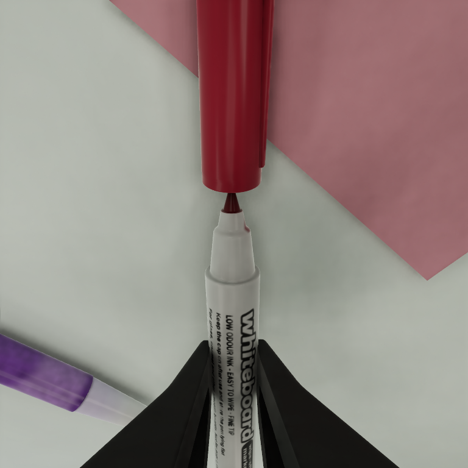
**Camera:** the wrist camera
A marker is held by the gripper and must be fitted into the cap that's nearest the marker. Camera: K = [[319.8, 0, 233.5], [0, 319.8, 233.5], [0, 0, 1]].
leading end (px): (231, 188)
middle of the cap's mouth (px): (231, 180)
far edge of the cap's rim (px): (231, 170)
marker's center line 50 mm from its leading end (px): (233, 338)
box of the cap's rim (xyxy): [205, 170, 257, 191]
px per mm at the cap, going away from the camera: 1.5
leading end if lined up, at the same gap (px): (231, 188)
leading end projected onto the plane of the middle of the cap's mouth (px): (231, 180)
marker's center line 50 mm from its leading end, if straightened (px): (231, 317)

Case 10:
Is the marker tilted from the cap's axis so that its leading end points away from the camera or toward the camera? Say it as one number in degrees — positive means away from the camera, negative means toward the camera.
11

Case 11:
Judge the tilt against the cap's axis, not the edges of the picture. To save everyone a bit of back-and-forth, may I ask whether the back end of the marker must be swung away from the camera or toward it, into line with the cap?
Away

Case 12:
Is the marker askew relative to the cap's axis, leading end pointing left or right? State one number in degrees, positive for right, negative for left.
-1
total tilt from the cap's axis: 11°
